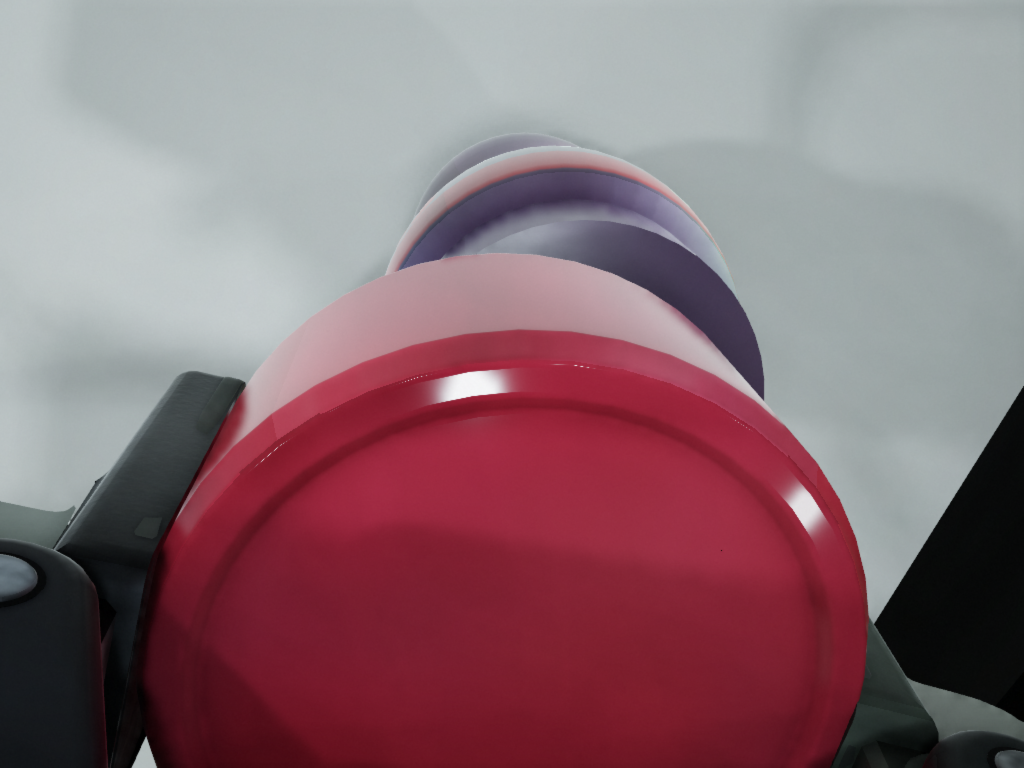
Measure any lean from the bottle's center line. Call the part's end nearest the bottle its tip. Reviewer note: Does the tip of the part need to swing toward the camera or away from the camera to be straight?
The tip needs to swing 3° away from the camera.
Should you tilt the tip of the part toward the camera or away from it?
away
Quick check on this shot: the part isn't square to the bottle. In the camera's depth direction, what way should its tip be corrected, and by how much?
Away from the camera, 3°
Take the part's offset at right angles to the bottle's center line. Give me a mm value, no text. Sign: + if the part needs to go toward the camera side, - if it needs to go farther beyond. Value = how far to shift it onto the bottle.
2
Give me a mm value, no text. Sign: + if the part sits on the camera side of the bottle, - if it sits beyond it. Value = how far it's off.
-2
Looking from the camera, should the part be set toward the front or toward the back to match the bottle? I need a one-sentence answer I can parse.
It should be set toward the front.
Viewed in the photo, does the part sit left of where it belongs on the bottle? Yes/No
Yes
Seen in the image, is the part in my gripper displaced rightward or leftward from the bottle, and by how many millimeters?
Leftward, 11 mm
